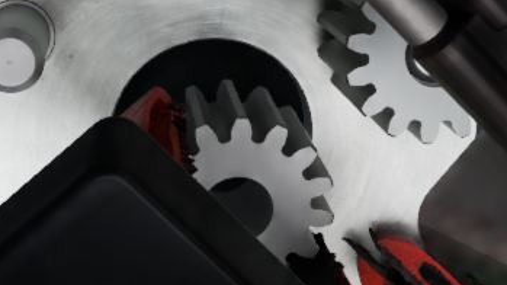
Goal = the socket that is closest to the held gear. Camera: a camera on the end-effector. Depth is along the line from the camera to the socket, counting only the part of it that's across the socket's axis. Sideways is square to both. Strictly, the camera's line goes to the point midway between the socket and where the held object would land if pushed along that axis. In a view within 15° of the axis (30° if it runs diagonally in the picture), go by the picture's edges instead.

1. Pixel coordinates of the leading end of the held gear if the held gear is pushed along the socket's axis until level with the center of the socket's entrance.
(216, 148)
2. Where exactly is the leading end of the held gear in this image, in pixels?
(222, 163)
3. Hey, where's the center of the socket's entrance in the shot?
(211, 138)
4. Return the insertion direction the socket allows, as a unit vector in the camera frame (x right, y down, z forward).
[-0.08, -0.27, 0.96]
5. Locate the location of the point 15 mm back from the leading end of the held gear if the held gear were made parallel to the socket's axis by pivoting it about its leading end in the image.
(232, 187)
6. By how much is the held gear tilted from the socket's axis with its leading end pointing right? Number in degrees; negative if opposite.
2
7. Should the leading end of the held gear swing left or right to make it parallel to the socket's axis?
Left
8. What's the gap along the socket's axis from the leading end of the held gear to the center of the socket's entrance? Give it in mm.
10.5 mm
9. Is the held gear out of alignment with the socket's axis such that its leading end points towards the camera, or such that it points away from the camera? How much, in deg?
1° towards
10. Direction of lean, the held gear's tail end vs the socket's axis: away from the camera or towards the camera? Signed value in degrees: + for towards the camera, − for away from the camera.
-1
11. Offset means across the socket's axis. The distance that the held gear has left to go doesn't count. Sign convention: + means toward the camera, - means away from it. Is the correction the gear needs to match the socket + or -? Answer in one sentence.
The correction is +.
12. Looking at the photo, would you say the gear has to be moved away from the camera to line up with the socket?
No
